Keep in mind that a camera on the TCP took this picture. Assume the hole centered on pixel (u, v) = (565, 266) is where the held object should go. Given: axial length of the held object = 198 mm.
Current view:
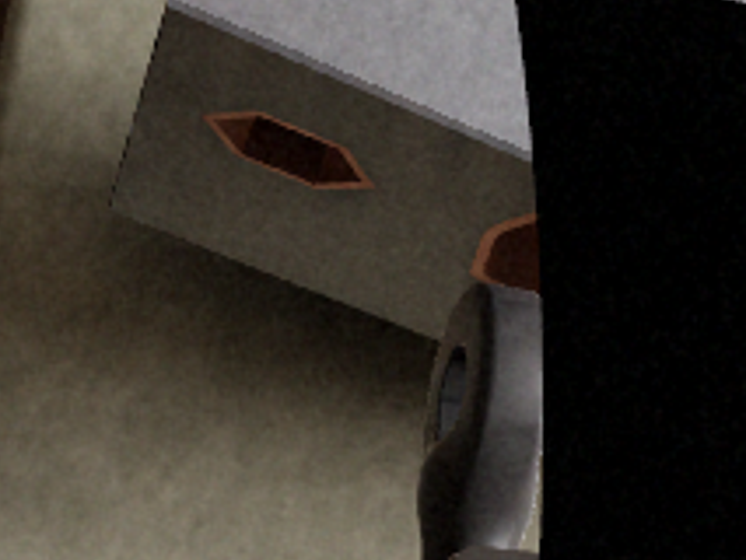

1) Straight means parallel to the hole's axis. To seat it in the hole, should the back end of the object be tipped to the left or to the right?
left
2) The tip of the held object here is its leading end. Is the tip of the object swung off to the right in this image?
No.
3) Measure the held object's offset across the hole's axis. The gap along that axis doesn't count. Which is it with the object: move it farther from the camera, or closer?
Move it farther from the camera, 9.5 mm.
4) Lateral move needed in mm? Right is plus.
4.5 mm
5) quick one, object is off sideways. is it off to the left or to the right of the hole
to the left
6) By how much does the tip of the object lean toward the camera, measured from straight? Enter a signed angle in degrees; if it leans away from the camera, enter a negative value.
3.7°
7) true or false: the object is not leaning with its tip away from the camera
true
